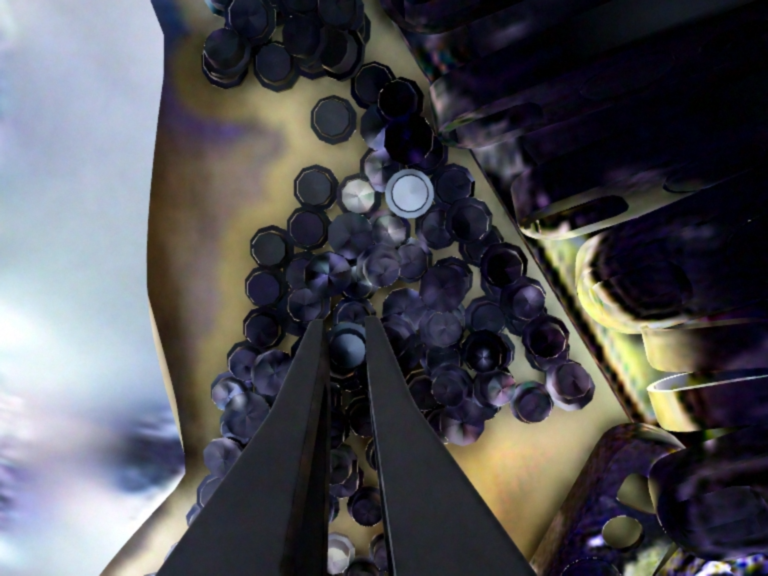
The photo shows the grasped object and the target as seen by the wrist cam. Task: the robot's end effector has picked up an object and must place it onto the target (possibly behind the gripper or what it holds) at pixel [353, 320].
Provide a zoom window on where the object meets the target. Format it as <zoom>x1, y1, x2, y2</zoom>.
<zoom>300, 270, 420, 390</zoom>
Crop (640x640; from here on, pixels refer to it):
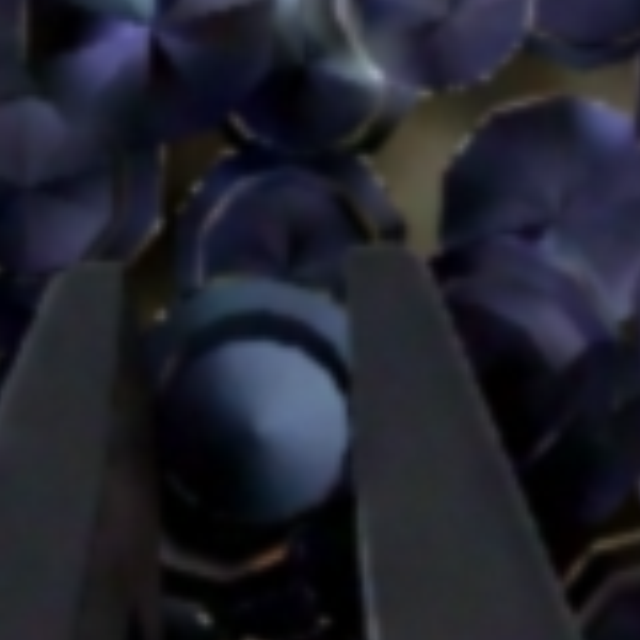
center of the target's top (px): x=285, y=271
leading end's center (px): x=256, y=396
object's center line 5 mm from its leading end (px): x=255, y=430
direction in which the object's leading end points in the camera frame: [-0.05, -0.22, 0.97]
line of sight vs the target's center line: 13.5°

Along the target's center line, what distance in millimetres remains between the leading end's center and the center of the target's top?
Hard to tell when looking along the axis: probably 0 to 15 mm. A look from the side would settle it.
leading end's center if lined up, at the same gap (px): x=274, y=305
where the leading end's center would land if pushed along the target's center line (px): x=268, y=357

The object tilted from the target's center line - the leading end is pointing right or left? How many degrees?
left, 3.7°

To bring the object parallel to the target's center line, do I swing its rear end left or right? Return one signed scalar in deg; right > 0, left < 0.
-3.7

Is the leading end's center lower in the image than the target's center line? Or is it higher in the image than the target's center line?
lower

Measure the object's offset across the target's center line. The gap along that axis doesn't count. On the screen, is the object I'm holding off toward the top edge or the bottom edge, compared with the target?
bottom
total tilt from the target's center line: 5.1°
